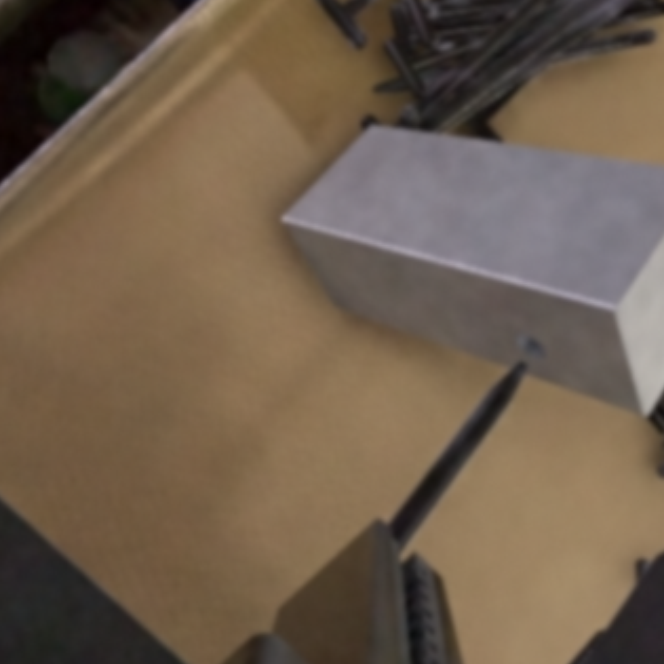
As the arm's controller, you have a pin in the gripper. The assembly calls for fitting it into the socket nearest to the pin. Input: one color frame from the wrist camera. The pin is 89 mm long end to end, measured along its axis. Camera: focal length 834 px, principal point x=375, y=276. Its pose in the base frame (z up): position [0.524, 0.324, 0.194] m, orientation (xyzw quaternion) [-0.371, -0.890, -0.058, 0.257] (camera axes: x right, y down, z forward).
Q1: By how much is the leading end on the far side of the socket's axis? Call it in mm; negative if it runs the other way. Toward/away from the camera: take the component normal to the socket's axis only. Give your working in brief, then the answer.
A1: Leading end at x=524, y=363, socket at x=531, y=346
Gap along the axis ≈ 5.9 mm
Pushed straight in, it lands at x=540, y=341
Its miss has a component of 9.7 px toward the camera
Scale that way ≈ 2.29 px/mm
Offset = 9.7 / 2.29 = 4.2 mm
Answer: -4.2
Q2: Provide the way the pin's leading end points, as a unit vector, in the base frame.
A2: [-1.00, 0.03, -0.01]
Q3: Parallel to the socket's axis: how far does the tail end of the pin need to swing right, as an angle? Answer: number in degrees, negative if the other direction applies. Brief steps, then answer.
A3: Leading end at x=524, y=363
30 mm back along its center line: x=437, y=481
If it were straight, that would be at x=439, y=484
The difference has a component of 3.5 px left
At about 5.64 px/mm, that's 3.5 / 5.64 = 0.6 mm
Its tail end leans asin(0.6 / 30) = 1° that way, so its leading end points right
Answer: 1
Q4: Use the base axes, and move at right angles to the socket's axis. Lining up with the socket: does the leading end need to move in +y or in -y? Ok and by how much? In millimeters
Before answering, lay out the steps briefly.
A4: Move right ≈ -0.9 mm, along [0.00, 0.85, 0.52]
Move away from the camera ≈ 4.2 mm, along [0.00, 0.52, -0.85]
y: -0.9 × 0.85 + 4.2 × 0.52 = 1.4 mm
Answer: +y, 1.4 mm
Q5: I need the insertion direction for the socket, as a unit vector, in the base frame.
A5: [-1.00, 0.00, 0.00]
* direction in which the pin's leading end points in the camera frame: [0.61, -0.67, 0.43]
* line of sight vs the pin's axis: 62°
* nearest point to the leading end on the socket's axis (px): x=515, y=368
